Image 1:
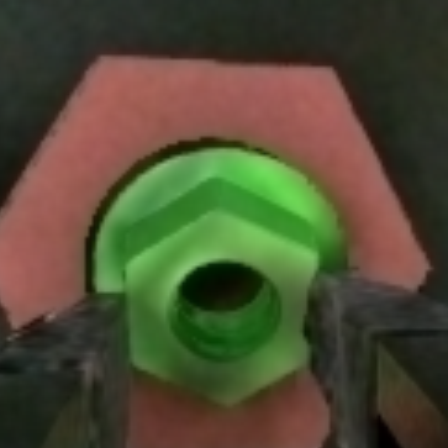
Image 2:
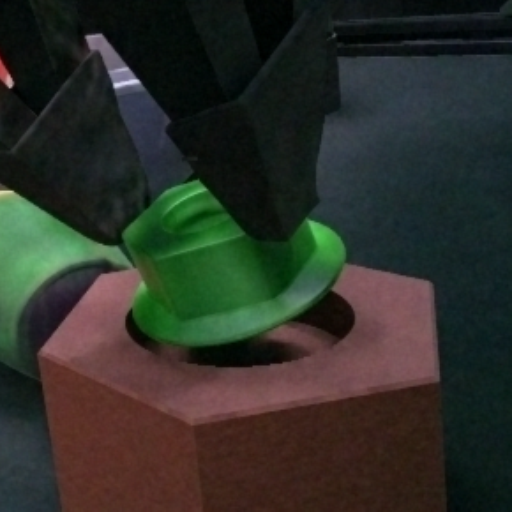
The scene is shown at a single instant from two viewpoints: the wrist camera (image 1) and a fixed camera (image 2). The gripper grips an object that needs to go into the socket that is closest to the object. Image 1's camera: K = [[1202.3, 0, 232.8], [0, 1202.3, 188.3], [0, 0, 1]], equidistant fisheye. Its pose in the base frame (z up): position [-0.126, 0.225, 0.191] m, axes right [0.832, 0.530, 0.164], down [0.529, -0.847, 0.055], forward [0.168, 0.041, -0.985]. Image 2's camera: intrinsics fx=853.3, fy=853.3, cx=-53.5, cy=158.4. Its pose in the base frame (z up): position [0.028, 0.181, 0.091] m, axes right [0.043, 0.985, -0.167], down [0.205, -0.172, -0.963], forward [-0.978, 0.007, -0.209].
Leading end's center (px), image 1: [220, 268]
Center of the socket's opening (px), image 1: [210, 264]
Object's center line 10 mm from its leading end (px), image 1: [222, 300]
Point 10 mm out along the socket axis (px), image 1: [221, 273]
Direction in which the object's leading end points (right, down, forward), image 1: [-0.04, -0.33, 0.94]
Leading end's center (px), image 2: [234, 280]
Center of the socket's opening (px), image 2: [235, 315]
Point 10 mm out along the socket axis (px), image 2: [228, 255]
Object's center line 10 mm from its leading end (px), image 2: [210, 227]
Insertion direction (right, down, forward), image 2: [0.17, 0.96, 0.21]
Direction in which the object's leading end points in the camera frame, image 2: [0.45, 0.86, 0.25]
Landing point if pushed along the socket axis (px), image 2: [238, 315]
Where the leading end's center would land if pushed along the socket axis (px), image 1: [213, 263]
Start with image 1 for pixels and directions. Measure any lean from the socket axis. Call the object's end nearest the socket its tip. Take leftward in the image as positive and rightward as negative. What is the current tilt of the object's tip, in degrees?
-7°
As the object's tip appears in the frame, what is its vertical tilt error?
Tip tilted up
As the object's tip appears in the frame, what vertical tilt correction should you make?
Tip tilted down
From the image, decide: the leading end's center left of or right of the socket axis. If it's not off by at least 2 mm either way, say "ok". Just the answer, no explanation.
ok
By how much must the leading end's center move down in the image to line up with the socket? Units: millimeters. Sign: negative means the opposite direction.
0
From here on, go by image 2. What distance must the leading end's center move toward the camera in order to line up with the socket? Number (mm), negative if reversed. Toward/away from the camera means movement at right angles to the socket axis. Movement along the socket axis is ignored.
0
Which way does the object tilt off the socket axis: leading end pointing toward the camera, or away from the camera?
Away
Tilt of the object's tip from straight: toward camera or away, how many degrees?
Away, 8°
